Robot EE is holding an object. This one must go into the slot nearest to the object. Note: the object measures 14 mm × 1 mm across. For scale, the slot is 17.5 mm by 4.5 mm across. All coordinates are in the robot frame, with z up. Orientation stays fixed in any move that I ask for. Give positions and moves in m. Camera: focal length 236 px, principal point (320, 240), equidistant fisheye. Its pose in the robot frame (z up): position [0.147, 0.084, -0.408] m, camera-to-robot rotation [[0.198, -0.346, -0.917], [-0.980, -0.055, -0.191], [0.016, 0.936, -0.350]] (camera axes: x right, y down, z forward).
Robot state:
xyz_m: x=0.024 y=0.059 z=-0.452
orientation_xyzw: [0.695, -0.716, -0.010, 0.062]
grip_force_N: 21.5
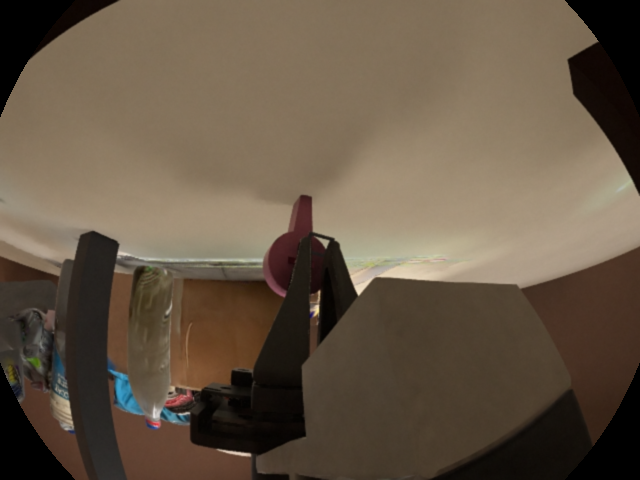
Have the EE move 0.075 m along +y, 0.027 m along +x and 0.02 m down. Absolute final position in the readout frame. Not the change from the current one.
x=0.051 y=0.134 z=-0.472
